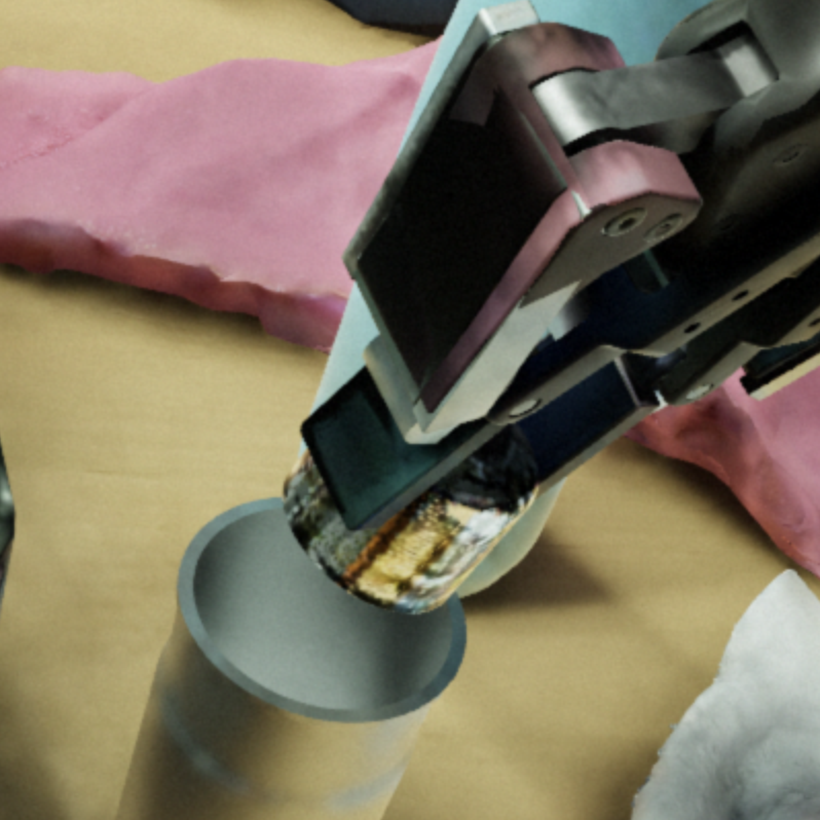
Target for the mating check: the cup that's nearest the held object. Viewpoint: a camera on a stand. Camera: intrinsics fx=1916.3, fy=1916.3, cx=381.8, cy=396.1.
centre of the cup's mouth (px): [323, 605]
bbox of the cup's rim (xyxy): [194, 510, 451, 710]
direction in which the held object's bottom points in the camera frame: [-0.52, 0.67, 0.53]
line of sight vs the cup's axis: 45°
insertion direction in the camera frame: [-0.27, 0.73, 0.63]
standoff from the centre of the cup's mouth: 23 mm
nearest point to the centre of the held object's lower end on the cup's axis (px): [354, 524]
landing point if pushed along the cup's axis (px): [337, 615]
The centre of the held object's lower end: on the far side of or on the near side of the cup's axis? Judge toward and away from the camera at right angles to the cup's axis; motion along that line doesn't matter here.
near side
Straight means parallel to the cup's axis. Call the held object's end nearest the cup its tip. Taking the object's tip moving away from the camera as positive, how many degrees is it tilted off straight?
-6°
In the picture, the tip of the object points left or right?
left
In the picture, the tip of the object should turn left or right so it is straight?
right
